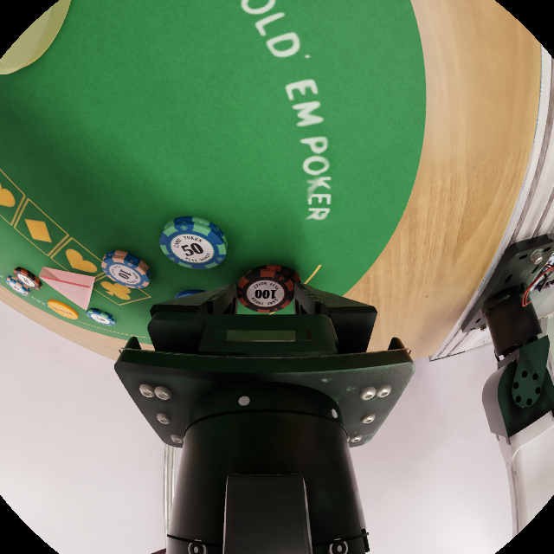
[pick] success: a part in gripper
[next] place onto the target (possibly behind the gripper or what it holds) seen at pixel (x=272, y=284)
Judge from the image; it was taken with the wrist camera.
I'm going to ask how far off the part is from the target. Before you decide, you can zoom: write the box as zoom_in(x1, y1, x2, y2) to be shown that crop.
zoom_in(210, 250, 330, 370)
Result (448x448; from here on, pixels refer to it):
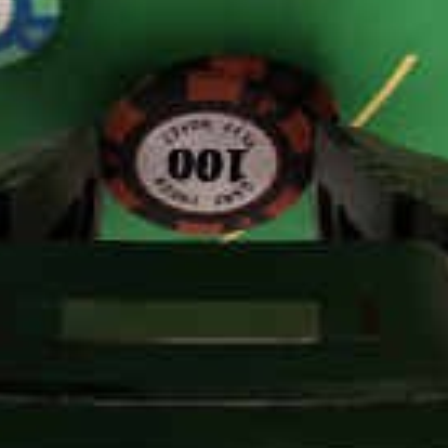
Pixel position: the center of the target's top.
(233, 130)
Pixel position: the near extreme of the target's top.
(236, 66)
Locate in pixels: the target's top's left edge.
(125, 127)
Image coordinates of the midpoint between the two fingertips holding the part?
(207, 154)
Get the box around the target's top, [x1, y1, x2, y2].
[126, 67, 339, 181]
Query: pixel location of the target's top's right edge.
(340, 132)
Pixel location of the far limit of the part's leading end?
(206, 224)
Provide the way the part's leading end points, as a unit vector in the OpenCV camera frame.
[-0.03, -0.66, 0.75]
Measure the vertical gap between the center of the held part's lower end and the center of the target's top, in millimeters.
5.2
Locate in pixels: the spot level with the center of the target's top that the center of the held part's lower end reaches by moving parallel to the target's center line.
(207, 128)
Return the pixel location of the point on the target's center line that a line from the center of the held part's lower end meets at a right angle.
(232, 154)
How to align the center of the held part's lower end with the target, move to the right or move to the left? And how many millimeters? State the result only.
4.7 mm right
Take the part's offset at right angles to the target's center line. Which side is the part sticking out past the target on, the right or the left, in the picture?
left
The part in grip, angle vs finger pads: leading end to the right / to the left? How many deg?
Hard to tell from this view: probably between 14° left and 29° right. A closer look or another angle would help.
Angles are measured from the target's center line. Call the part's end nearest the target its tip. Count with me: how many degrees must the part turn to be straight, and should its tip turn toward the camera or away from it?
15 degrees, toward the camera.
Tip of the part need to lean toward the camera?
Yes
